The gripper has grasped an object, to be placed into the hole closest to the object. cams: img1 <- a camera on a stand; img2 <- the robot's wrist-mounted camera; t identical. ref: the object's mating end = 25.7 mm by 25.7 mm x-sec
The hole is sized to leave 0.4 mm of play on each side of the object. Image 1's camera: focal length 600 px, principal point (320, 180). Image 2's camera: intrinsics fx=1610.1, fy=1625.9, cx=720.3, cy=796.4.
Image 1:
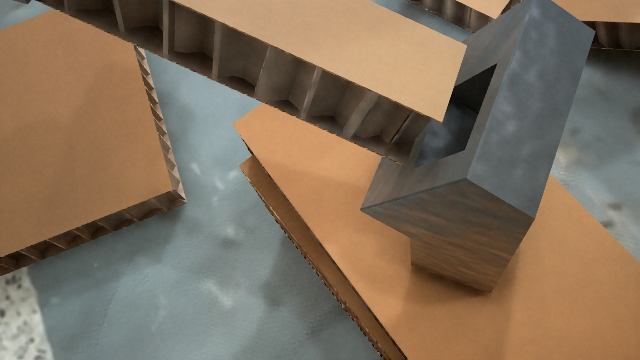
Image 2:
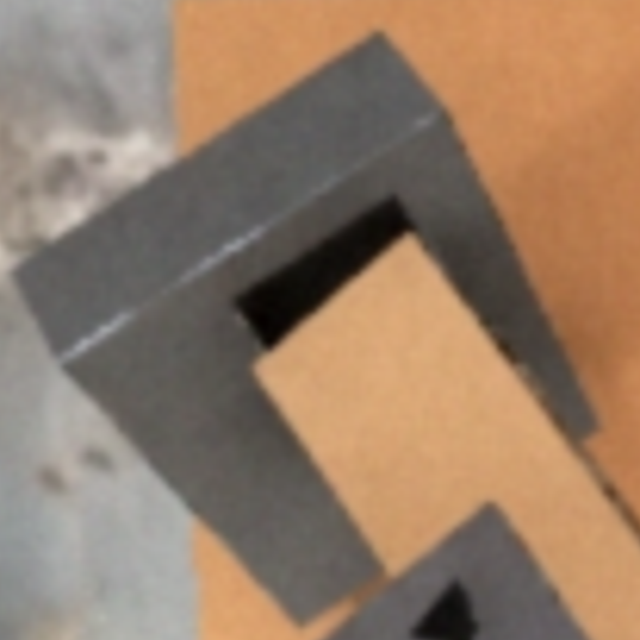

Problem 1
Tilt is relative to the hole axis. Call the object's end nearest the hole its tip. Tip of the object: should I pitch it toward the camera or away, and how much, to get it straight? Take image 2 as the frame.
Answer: Away, 12°
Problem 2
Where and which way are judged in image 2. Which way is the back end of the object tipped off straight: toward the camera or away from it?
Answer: The back end is tipped away from the camera.
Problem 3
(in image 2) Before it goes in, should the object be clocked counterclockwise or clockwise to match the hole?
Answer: clockwise
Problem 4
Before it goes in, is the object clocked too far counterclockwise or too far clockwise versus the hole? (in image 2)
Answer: counterclockwise
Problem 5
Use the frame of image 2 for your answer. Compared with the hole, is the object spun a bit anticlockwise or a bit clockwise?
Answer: anticlockwise
